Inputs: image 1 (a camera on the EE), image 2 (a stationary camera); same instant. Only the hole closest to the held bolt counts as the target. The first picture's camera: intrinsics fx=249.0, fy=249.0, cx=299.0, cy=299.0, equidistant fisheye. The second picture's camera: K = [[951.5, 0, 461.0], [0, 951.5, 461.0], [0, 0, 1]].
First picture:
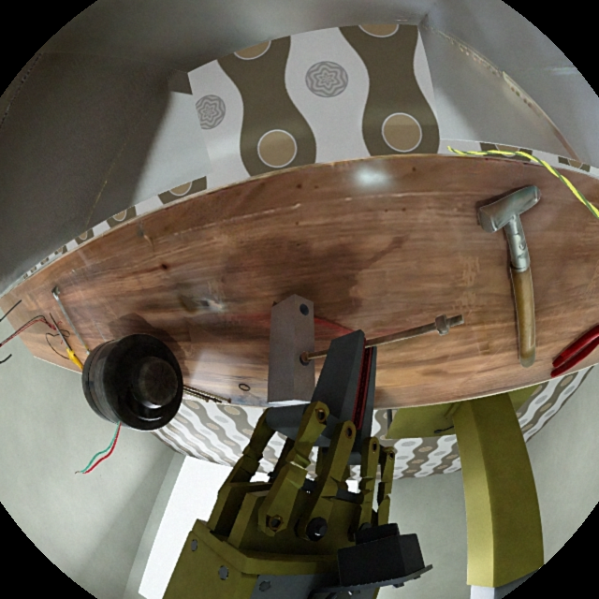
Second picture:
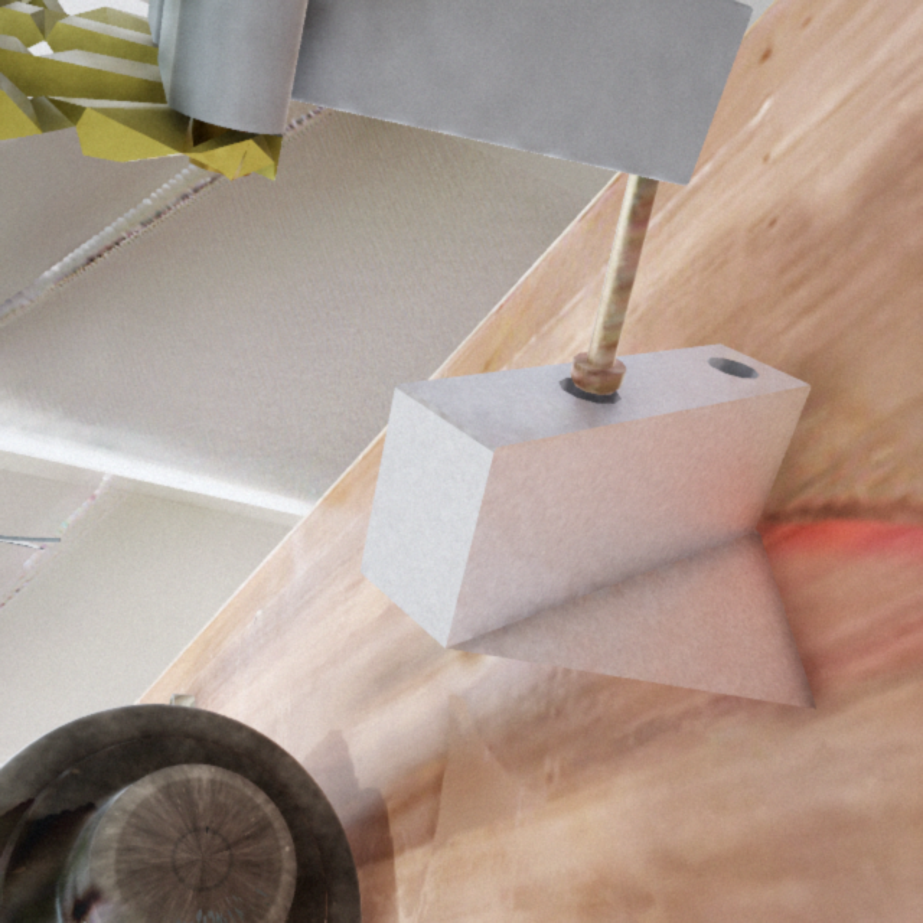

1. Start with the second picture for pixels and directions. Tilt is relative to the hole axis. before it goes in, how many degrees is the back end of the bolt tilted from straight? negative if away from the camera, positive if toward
+4°
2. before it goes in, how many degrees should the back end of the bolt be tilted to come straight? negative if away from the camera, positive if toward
-4°
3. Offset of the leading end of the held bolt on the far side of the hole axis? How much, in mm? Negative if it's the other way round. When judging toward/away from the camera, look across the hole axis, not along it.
2
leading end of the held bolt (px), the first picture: (304, 356)
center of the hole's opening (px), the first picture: (304, 359)
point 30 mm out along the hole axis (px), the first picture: (333, 350)
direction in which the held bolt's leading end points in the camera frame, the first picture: [-0.66, 0.29, 0.70]
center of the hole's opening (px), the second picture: (589, 390)
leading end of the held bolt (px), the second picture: (594, 385)
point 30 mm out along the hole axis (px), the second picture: (642, 206)
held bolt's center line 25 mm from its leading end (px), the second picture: (630, 235)
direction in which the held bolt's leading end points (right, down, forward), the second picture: [-0.15, 0.86, 0.48]
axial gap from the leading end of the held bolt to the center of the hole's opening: 0 mm
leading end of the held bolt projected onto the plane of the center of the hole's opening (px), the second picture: (593, 387)
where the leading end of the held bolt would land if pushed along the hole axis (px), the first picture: (303, 357)
